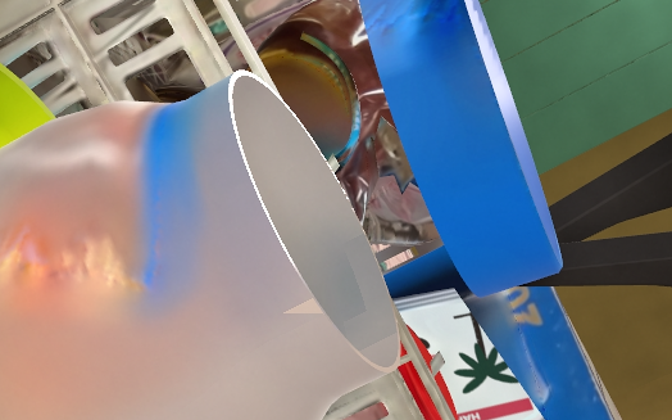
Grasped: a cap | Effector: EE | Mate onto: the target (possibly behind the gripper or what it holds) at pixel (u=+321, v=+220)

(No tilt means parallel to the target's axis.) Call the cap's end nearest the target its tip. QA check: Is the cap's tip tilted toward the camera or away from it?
The tip is tilted 2° away from the camera.
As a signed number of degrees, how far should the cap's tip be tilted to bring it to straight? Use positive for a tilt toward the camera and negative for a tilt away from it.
+2°
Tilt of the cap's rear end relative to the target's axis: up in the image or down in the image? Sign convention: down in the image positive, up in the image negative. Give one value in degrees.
8
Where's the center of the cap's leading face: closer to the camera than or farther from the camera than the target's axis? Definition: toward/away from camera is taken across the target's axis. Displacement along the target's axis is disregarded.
farther
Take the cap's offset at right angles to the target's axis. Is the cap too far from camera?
Yes
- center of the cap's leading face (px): [425, 124]
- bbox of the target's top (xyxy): [228, 71, 400, 372]
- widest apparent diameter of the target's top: 336 px
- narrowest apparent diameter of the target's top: 80 px
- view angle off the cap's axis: 83 degrees
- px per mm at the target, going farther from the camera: 1.1
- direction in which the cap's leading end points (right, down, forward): [-0.93, 0.31, 0.21]
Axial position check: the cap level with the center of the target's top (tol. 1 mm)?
no
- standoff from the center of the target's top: 29.0 mm
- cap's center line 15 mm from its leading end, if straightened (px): [487, 90]
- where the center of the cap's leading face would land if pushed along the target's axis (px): [308, 185]
